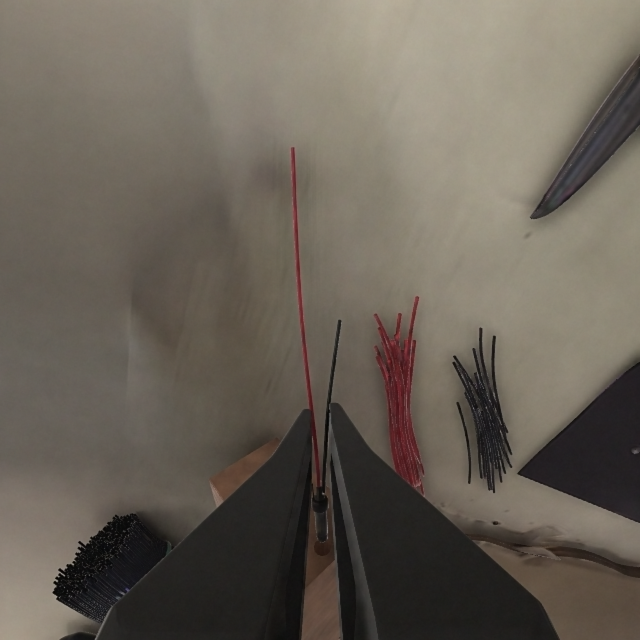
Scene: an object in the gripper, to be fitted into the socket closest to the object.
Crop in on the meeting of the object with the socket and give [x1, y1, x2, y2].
[240, 420, 460, 640]
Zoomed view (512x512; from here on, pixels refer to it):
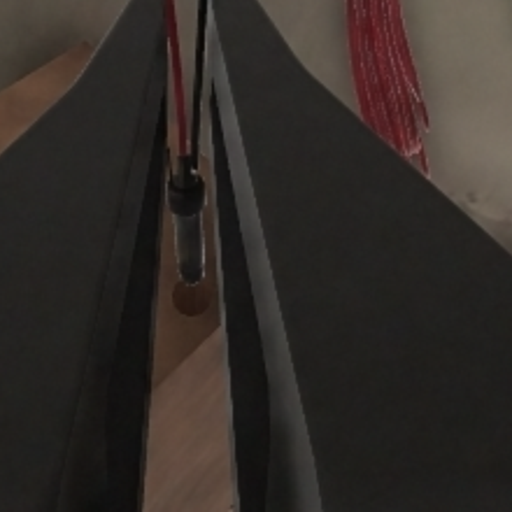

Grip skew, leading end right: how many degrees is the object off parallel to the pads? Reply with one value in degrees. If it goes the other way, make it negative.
3
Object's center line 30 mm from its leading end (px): (180, 78)
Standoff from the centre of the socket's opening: 19 mm
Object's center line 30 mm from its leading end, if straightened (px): (178, 129)
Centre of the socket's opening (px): (194, 295)

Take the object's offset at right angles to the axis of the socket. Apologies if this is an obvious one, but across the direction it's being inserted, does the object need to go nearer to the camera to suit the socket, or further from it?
further
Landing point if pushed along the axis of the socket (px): (198, 355)
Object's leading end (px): (191, 278)

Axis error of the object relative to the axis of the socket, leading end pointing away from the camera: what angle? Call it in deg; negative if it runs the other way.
-19

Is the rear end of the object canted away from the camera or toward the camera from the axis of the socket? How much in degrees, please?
Away, 19 deg
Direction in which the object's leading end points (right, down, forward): [0.05, 0.99, 0.10]
